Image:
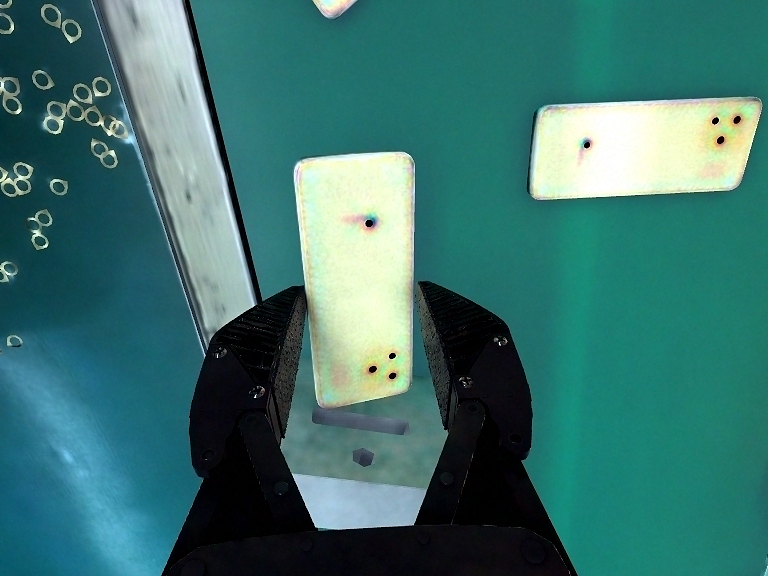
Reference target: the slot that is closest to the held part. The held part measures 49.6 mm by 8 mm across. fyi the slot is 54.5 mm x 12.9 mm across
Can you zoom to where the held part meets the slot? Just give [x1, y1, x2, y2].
[160, 100, 610, 550]
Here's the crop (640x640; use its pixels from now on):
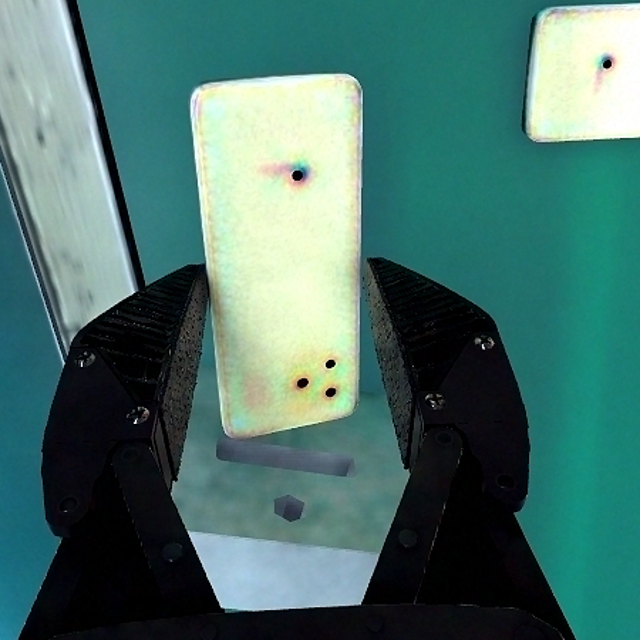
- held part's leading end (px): (291,423)
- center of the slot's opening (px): (286,457)
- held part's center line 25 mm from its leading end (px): (289,365)
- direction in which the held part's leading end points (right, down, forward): [0.02, 0.90, 0.44]
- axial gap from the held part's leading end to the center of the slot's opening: 21.5 mm
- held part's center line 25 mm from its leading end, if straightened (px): (307,365)
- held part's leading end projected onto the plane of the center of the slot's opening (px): (279,469)
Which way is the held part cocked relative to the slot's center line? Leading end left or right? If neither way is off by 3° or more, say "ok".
right
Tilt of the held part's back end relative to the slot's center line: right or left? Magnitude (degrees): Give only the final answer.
14° left
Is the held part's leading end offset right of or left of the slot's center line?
left
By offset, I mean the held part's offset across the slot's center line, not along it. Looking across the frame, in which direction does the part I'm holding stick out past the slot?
To the left.
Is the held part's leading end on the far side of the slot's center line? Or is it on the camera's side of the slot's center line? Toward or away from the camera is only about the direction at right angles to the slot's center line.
camera's side
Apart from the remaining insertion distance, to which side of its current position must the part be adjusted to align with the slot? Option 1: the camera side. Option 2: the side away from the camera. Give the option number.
2
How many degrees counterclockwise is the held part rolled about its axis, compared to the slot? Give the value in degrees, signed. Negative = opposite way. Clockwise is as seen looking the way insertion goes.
13
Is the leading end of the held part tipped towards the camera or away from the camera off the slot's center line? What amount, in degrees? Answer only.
5° away
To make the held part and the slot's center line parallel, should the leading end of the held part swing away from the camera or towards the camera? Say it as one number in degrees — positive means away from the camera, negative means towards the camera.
-5
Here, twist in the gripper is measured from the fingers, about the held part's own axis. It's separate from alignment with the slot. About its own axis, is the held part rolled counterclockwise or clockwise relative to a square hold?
counterclockwise
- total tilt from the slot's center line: 15°
